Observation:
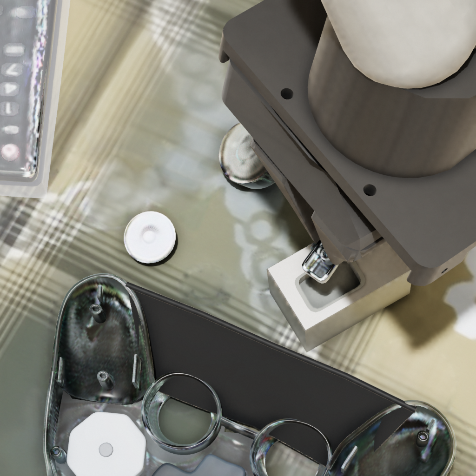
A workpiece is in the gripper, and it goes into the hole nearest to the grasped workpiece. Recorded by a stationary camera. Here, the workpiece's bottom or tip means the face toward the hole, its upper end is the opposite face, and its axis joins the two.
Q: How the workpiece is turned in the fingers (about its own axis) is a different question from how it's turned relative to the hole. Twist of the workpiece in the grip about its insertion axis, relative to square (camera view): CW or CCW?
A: CCW

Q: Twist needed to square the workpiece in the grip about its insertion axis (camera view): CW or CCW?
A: CW

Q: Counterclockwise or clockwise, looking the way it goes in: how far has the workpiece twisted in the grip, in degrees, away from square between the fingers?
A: counterclockwise, 16 degrees

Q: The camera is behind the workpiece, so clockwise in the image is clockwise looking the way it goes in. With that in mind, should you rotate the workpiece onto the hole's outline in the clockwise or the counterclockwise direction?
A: Rotate it in the clockwise direction.

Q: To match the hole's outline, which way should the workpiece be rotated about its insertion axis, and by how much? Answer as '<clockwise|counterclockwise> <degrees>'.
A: clockwise 23

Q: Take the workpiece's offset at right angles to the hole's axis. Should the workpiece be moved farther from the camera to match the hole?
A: No

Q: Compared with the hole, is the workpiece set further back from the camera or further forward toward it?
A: Further back

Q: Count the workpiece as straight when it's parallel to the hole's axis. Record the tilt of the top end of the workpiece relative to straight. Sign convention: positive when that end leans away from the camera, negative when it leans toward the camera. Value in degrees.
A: -4°

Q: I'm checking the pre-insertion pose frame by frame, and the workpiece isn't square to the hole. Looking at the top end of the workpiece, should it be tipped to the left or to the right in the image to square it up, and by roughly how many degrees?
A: To the right, about 8°

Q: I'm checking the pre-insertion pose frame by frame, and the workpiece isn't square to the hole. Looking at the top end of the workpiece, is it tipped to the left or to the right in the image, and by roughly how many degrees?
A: To the left, about 8°

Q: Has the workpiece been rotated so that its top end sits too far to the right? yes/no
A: no
